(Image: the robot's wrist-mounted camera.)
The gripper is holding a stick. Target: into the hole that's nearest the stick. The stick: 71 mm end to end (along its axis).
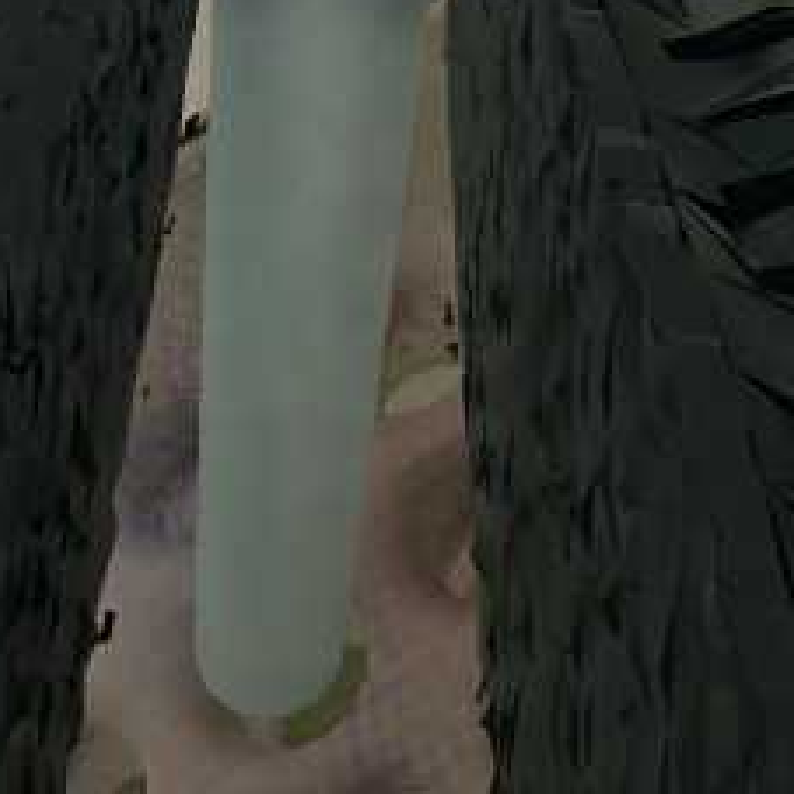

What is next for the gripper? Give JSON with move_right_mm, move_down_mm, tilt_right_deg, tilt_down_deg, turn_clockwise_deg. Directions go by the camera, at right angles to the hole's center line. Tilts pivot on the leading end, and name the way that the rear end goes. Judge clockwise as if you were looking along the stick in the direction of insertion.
{"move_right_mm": 0.2, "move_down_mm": -0.2, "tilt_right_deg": -12, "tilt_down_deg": 16, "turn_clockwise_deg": 0}
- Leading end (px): (268, 648)
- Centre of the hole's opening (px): (288, 661)
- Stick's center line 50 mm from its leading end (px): (319, 29)
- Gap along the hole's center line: 4 mm
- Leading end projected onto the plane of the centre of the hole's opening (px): (285, 664)
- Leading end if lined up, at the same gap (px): (272, 644)
